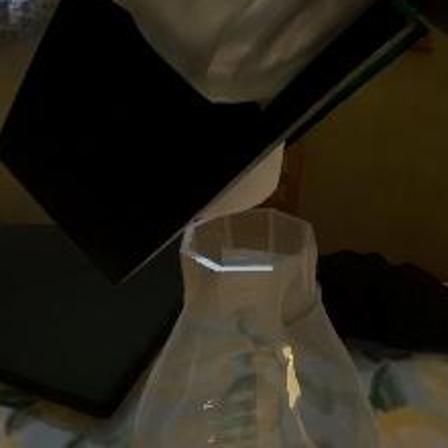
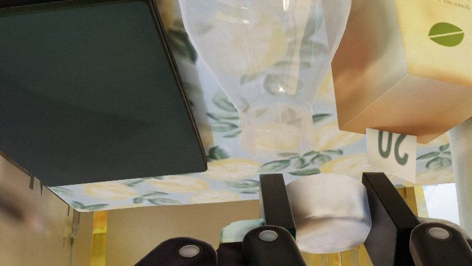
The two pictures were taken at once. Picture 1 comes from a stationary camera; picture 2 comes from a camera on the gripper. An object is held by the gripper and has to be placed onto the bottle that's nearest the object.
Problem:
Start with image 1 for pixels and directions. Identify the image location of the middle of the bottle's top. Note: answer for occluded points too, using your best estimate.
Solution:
x=248, y=236
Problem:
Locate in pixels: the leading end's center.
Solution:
x=170, y=173
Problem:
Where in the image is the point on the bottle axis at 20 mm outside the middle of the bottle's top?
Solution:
x=241, y=116
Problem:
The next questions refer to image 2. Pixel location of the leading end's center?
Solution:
x=321, y=194
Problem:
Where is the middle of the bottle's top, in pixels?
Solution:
x=278, y=146
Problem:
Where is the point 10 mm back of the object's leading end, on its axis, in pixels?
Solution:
x=325, y=224
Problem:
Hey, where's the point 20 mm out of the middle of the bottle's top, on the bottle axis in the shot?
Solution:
x=284, y=207
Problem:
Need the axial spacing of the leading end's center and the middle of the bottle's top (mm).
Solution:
15.1 mm
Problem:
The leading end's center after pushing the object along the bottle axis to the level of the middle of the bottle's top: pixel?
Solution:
x=316, y=150
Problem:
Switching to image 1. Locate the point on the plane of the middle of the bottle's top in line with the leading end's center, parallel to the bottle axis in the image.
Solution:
x=183, y=268
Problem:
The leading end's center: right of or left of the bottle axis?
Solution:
Left
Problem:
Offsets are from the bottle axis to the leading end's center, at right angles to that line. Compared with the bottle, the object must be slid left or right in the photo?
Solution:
Right
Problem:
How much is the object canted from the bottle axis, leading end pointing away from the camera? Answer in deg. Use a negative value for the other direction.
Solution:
3
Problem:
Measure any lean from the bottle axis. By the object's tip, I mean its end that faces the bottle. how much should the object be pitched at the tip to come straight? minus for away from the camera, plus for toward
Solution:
+3°
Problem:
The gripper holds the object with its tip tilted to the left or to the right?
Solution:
The tip is tilted to the left.
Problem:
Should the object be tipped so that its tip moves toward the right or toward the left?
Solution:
Its tip should move toward the right.
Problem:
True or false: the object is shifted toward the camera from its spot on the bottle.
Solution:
True
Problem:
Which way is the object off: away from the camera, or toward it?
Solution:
toward
